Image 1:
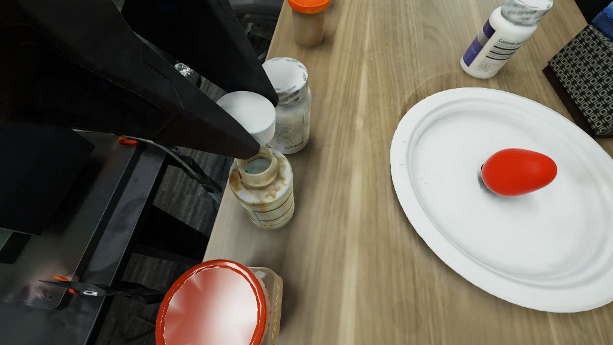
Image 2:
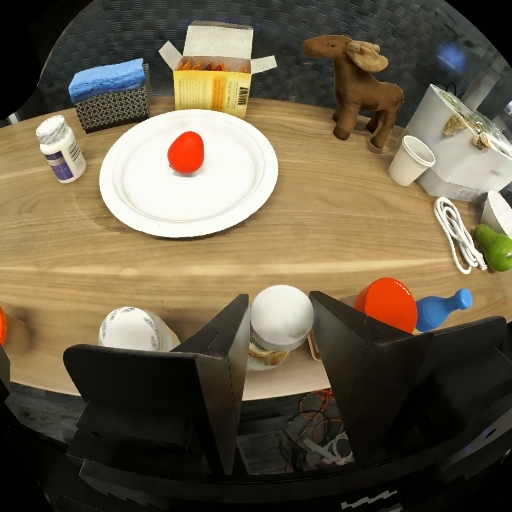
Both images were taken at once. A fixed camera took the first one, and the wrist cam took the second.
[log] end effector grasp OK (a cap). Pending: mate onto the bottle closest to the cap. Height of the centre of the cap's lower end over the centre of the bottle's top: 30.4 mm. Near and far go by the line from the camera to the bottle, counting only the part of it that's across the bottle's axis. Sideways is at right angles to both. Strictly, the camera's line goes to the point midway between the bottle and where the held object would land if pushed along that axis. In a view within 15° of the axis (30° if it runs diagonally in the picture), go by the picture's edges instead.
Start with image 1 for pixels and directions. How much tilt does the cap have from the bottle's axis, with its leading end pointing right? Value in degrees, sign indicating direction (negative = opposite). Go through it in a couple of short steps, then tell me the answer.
Leading end at [245, 127]
10 mm back along its center line: [245, 111]
If it were straight, that would be at [241, 113]
The difference has a component of 5.1 px right
At about 2.33 px/mm, that's 5.1 / 2.33 = 2.2 mm
Its tail end leans asin(2.2 / 10) = 13° that way, so its leading end points left
Answer: -13
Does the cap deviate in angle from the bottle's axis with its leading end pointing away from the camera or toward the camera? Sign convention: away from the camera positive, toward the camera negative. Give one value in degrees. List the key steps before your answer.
Leading end at [245, 127]
10 mm back along its center line: [245, 111]
If it were straight, that would be at [241, 113]
The difference has a component of 1.0 px away from the camera
At about 1.8 px/mm, that's 1.0 / 1.8 = 0.6 mm
Its tail end leans asin(0.6 / 10) = 3° that way, so its leading end points toward the camera
Answer: -3
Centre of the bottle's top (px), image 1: [255, 159]
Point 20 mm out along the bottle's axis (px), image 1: [249, 139]
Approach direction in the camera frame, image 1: [-0.02, 0.44, 0.90]
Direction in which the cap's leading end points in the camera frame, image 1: [-0.21, 0.54, 0.81]
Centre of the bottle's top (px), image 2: [267, 333]
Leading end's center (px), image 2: [280, 322]
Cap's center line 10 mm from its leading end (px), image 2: [281, 314]
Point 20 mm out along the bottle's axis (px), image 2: [275, 326]
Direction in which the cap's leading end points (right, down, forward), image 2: [0.02, 0.56, 0.83]
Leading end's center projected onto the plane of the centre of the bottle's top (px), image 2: [266, 332]
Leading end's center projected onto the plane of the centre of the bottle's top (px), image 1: [256, 158]
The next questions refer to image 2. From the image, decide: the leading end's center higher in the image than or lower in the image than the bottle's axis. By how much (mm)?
Higher, 0.3 mm
